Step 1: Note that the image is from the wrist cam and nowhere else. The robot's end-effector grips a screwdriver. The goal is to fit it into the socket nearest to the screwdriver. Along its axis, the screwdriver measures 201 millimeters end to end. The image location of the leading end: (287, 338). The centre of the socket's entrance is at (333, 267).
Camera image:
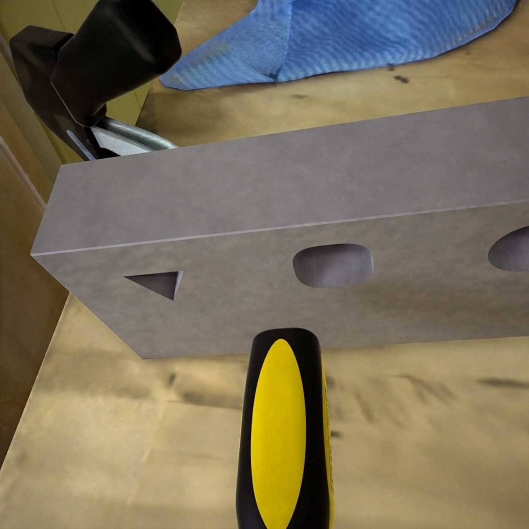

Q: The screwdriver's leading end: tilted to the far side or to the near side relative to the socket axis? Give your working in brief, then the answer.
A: If it were straight, the screwdriver would be seen about 65° from end-on
It's seen about 61° from end-on
Its back end leans 65 - 61 = 4° to the near side, so its leading end points to the far side
Final answer: Far side
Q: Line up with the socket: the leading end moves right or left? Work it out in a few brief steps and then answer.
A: Leading end at (287, 338), socket at (333, 267)
Gap along the axis ≈ 25.7 mm
Pushed straight in, it lands at (287, 275)
Its miss has a component of 45.9 px left
Scale that way ≈ 2.75 px/mm
Offset = 45.9 / 2.75 = 16.7 mm
Final answer: Right
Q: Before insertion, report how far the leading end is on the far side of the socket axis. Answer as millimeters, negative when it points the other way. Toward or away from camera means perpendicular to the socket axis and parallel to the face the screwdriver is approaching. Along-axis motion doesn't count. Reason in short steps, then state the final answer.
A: Leading end at (287, 338), socket at (333, 267)
Gap along the axis ≈ 25.7 mm
Pushed straight in, it lands at (287, 275)
Its miss has a component of 6.8 px to the far side
Scale that way ≈ 1.48 px/mm
Offset = 6.8 / 1.48 = 4.6 mm
Final answer: +4.6
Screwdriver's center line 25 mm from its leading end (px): (286, 409)
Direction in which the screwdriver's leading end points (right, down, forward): [0.04, -0.79, 0.61]
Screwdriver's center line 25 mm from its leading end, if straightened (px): (287, 412)
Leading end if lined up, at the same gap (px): (336, 332)
